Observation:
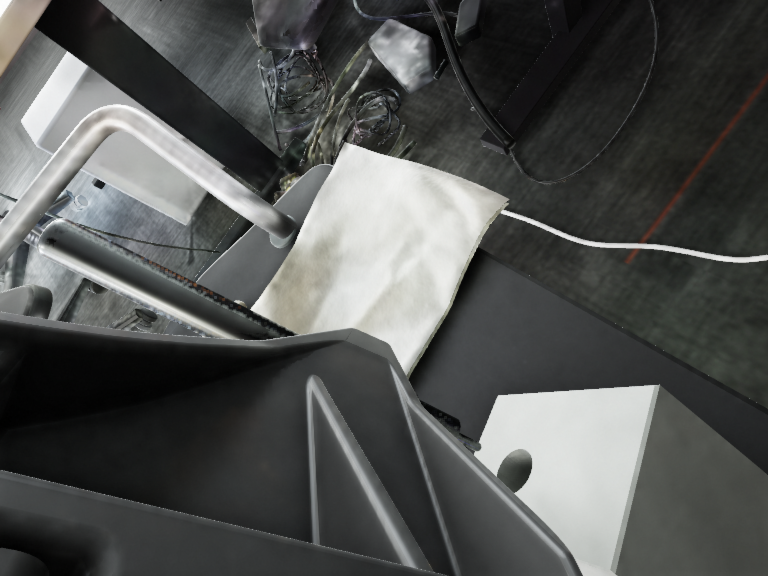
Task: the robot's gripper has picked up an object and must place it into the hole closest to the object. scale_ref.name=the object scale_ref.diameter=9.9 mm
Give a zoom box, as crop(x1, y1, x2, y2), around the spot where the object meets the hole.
crop(430, 410, 560, 540)
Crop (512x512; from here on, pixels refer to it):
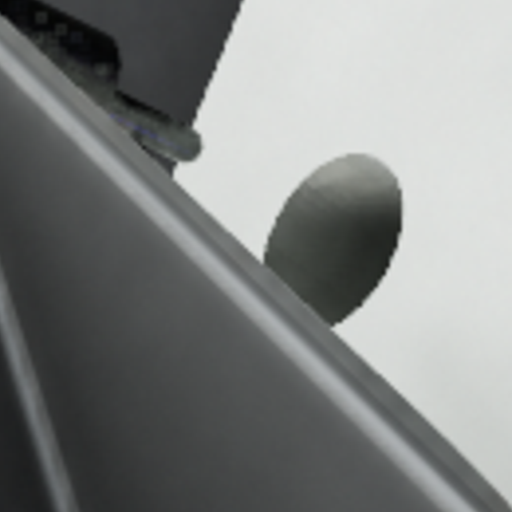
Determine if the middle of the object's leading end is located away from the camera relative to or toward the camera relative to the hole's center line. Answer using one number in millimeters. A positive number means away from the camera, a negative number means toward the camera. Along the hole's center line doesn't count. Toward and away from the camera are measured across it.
-2
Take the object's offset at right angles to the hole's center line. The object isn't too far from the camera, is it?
No, it isn't.
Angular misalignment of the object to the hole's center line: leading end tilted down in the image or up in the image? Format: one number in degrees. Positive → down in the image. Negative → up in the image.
-8
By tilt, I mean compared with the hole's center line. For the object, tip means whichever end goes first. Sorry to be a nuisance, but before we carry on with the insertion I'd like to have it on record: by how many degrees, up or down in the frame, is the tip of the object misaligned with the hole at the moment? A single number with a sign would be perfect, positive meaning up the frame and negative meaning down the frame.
+8°
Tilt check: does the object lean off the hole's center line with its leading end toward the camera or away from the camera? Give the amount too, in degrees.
0°
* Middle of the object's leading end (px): (199, 151)
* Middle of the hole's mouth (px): (330, 240)
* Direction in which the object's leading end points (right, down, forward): [0.85, 0.48, 0.24]
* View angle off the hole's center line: 53°
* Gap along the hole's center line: 13 mm
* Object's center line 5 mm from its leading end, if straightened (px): (141, 110)
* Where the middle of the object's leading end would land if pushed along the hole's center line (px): (342, 251)
